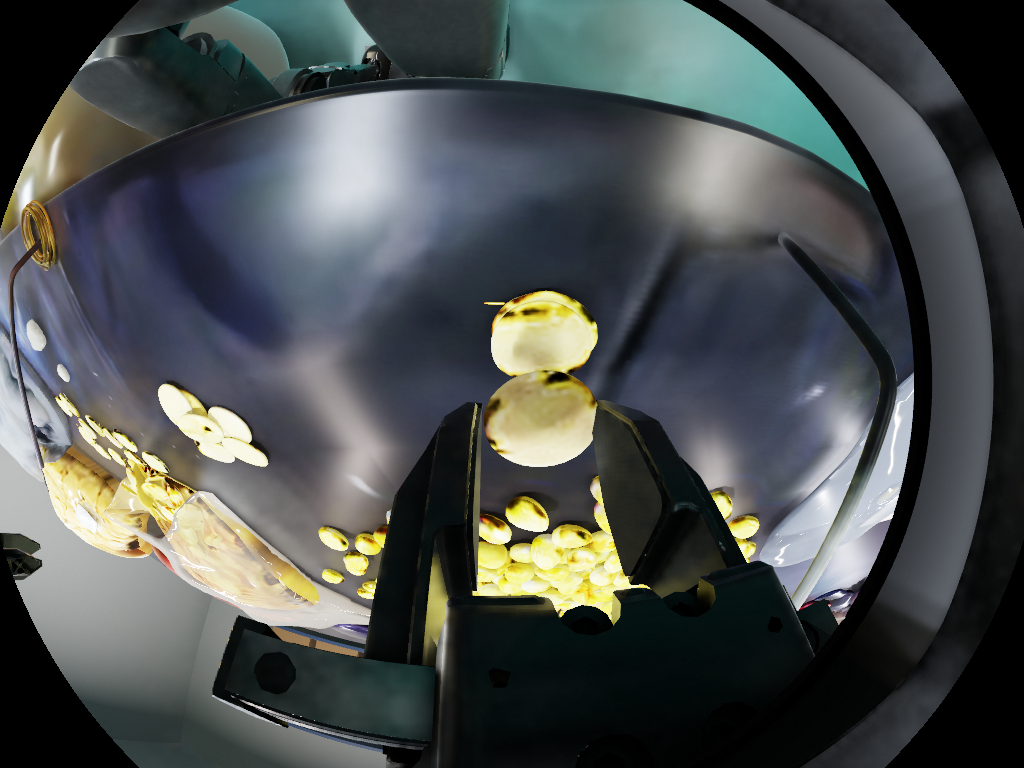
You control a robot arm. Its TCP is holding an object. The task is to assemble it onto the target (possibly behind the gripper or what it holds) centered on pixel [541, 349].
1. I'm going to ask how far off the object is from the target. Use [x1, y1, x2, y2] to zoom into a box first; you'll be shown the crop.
[420, 230, 680, 490]
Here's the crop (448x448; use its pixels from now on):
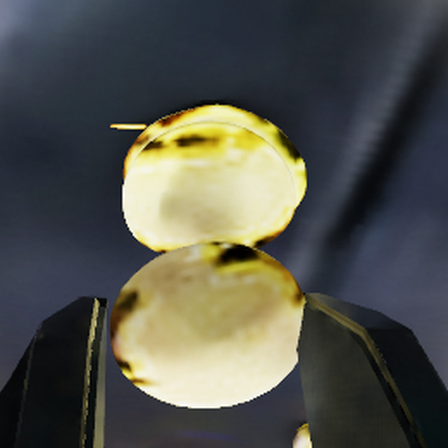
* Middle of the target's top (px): (208, 206)
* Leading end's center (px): (211, 326)
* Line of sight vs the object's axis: 32°
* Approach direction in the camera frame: [0.04, -0.69, 0.73]
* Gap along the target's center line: 2.55 cm
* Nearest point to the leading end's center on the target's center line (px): (212, 301)
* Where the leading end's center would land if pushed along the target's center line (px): (208, 230)

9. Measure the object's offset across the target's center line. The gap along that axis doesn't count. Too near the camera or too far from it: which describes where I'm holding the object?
Too far from it.

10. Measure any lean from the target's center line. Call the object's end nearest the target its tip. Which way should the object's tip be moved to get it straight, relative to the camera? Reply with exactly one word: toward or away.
toward
